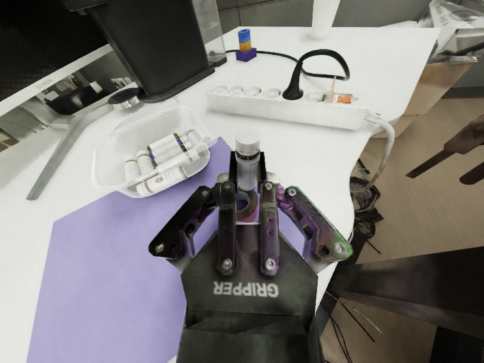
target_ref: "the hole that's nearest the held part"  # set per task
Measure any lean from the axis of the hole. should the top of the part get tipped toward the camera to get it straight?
no
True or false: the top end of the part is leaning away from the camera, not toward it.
False
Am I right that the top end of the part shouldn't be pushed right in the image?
Yes
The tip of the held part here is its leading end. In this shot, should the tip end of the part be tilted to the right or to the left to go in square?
It should be tilted to the right.
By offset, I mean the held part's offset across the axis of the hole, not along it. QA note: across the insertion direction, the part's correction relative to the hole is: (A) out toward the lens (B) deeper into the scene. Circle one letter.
A
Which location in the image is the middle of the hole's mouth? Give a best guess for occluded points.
[238, 200]
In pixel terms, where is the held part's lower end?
[247, 184]
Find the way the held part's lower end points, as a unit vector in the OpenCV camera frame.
[0.03, 0.54, 0.84]
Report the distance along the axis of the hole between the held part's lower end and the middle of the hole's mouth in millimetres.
Unclear at this size: roughly 1 to 22 mm. A closer look would settle it.
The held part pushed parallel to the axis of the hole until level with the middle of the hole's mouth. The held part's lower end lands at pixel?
[248, 190]
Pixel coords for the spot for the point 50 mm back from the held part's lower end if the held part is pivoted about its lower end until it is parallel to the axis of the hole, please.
[241, 157]
